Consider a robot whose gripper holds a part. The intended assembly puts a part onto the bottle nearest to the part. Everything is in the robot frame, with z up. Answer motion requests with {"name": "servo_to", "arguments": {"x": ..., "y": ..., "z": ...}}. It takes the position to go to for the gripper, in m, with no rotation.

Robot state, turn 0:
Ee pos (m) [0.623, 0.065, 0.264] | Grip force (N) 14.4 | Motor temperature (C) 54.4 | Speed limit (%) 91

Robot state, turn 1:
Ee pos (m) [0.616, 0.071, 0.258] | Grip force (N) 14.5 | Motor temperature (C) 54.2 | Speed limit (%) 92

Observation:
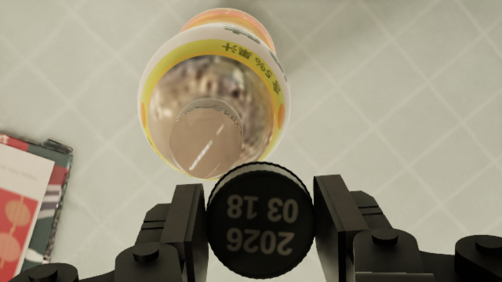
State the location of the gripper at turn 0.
[0.623, 0.065, 0.264]

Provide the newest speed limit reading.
92%

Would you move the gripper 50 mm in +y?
{"name": "servo_to", "arguments": {"x": 0.616, "y": 0.121, "z": 0.258}}
